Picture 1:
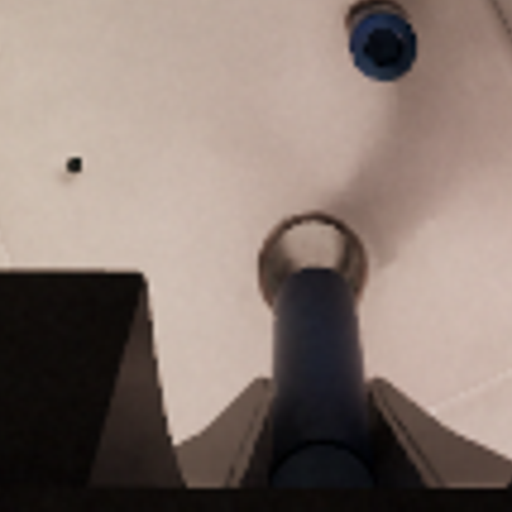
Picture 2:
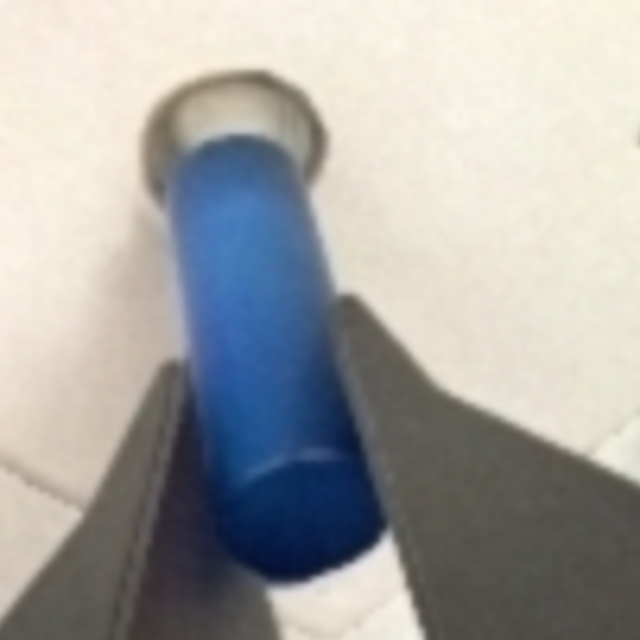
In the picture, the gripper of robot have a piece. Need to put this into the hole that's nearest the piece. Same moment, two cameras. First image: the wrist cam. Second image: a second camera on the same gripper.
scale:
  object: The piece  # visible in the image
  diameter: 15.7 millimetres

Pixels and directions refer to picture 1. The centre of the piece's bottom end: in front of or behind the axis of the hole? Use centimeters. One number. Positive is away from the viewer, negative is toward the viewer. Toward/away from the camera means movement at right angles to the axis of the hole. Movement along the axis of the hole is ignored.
0.2
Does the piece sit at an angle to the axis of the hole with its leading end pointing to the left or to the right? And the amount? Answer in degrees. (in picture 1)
Right, 0.3°
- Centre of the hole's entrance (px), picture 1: [313, 270]
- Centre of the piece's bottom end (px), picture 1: [315, 308]
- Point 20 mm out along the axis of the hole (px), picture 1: [315, 324]
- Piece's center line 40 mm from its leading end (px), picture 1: [321, 456]
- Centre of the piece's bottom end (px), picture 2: [235, 192]
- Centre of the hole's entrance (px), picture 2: [231, 152]
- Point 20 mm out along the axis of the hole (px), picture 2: [253, 255]
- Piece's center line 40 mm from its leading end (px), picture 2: [290, 446]
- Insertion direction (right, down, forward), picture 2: [-0.12, -0.65, 0.75]
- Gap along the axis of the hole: 1.1 cm
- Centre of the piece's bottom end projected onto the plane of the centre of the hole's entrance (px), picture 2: [224, 140]
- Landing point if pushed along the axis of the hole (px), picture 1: [314, 280]
